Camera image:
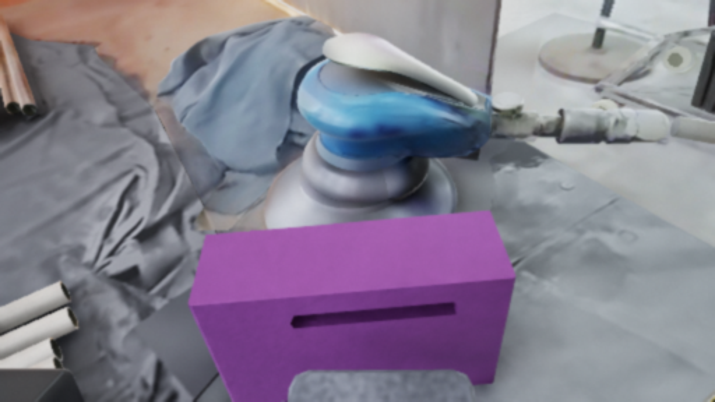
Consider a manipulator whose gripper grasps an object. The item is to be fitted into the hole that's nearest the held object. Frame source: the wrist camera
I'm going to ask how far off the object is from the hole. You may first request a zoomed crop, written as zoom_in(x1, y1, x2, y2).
zoom_in(240, 92, 550, 402)
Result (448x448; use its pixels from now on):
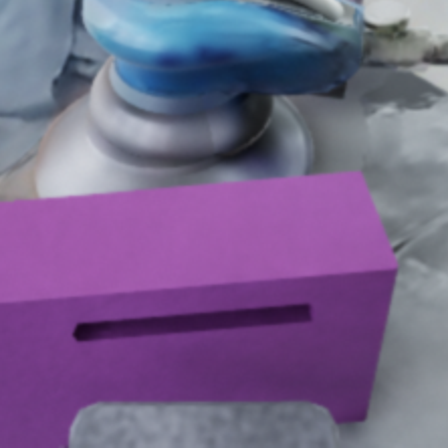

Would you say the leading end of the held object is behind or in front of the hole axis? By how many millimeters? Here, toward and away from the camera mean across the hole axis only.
0 mm

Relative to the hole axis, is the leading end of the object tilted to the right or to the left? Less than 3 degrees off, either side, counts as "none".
Right

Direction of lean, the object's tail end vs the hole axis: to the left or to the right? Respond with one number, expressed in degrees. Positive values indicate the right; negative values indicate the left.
-5

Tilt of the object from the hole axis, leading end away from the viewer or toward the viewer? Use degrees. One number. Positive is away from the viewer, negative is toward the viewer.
-10

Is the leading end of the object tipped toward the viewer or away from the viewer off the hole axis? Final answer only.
Toward

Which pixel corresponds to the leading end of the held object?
(202, 401)

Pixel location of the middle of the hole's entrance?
(194, 322)

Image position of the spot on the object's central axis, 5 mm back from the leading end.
(203, 423)

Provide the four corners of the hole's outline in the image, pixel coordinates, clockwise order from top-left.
(69, 324), (317, 302), (315, 321), (73, 342)

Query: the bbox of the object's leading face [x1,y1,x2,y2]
[83, 397, 323, 405]

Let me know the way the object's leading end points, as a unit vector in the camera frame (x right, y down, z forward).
[0.01, -0.77, 0.63]

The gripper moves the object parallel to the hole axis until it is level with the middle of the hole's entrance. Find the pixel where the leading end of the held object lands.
(194, 322)

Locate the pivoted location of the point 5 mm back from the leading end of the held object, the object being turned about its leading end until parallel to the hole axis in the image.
(204, 421)
